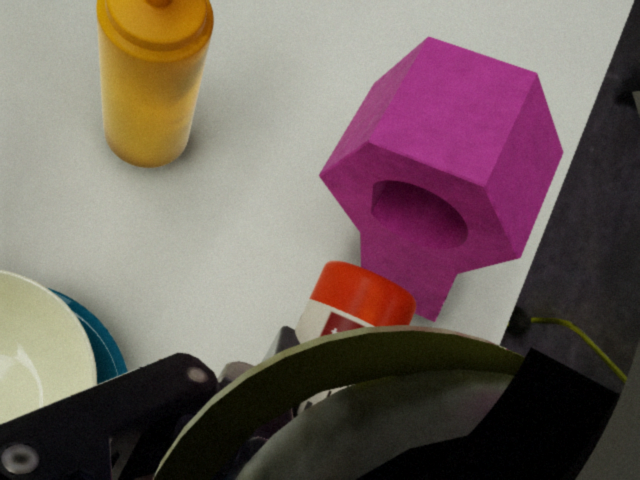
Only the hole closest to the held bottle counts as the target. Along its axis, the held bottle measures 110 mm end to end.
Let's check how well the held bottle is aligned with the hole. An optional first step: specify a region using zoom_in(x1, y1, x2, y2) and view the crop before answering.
zoom_in(180, 60, 560, 440)
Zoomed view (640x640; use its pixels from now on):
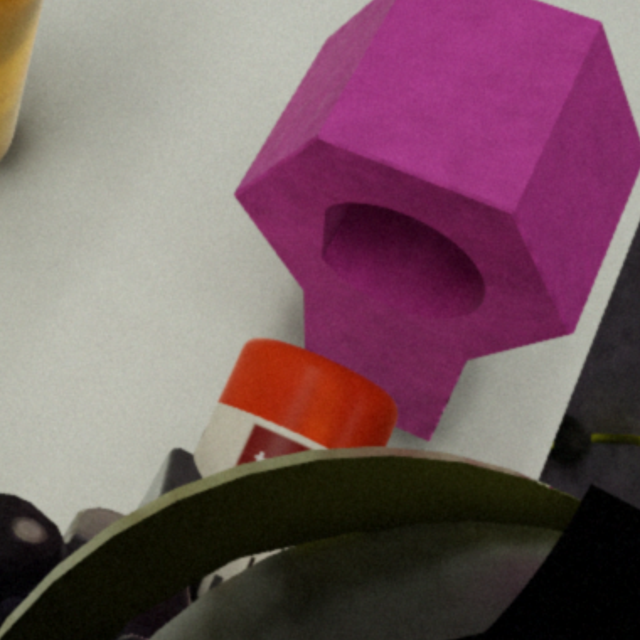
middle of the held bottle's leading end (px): (323, 368)
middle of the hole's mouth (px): (395, 263)
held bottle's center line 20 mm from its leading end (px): (280, 466)
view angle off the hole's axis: 61°
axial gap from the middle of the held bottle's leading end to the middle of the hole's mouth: 29 mm
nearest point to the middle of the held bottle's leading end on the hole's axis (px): (335, 381)
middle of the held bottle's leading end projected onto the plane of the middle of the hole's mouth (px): (384, 249)

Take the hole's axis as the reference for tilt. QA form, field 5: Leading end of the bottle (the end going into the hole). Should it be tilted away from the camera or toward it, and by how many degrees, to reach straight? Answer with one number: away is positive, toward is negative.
13°

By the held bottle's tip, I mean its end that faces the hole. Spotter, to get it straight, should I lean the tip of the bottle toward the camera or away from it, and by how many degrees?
Away from the camera, 13°

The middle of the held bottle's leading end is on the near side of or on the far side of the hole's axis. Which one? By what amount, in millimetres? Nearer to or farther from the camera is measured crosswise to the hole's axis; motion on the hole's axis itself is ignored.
near side, 3 mm

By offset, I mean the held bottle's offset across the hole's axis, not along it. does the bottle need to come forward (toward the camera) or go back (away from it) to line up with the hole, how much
back, 3 mm

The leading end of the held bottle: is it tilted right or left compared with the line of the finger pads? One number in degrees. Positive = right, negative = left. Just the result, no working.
-2
